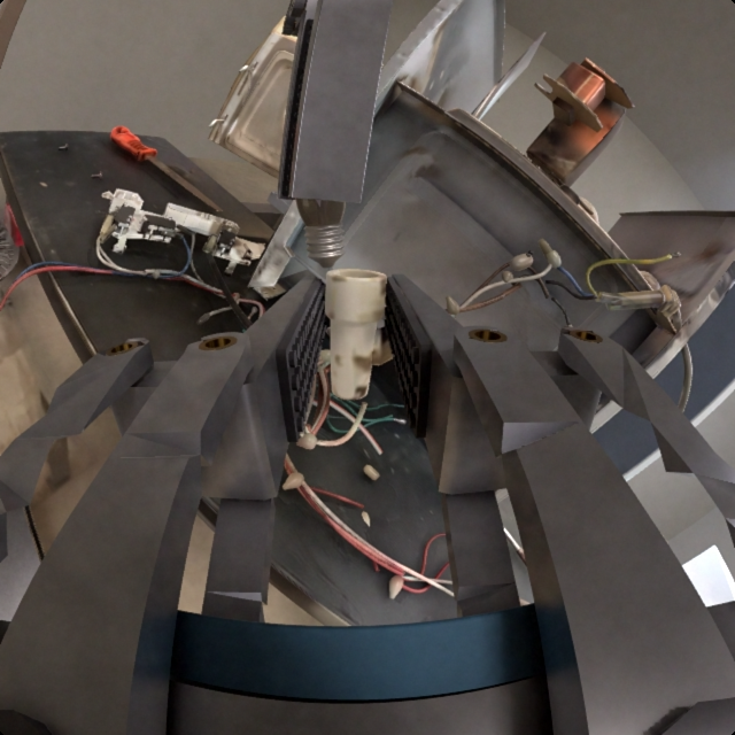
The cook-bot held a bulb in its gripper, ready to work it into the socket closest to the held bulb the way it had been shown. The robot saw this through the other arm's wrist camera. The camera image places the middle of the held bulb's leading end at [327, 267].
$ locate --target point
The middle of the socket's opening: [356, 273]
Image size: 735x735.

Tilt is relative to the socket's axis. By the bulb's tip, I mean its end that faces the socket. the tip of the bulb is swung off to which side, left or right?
right

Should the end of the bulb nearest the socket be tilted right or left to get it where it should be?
left

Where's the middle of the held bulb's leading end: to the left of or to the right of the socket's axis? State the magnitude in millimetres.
10.4 mm left

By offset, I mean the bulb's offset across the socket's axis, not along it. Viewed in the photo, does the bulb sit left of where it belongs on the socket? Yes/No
Yes

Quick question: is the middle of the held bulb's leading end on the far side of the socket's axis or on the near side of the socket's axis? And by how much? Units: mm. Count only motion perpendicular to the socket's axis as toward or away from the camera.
Unclear from this view: somewhere between 3.0 mm to the near side and 8.0 mm to the far side. A closer look or another angle would help.

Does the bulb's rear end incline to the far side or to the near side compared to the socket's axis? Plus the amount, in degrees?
4 degrees to the near side

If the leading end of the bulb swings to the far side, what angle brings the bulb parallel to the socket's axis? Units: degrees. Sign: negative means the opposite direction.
-4

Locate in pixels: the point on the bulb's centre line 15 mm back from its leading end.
[323, 225]

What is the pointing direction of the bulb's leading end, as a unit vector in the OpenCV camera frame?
[0.07, 0.87, 0.49]

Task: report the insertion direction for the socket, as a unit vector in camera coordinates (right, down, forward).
[-0.07, 0.91, 0.42]

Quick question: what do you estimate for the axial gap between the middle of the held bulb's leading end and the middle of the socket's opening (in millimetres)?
1.6

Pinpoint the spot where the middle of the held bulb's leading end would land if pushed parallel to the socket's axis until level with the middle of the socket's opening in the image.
[327, 271]
